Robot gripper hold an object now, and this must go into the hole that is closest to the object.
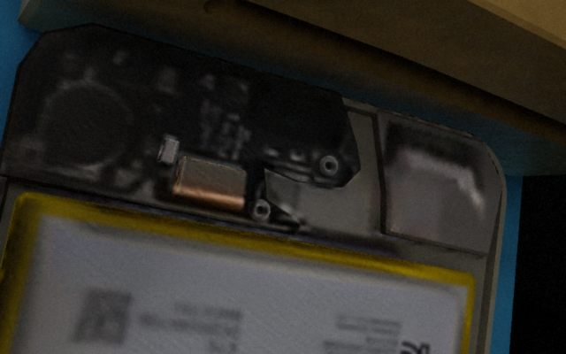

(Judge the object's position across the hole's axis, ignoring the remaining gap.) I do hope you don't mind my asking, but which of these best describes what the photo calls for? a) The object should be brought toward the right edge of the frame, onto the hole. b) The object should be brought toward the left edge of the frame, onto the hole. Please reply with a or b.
a
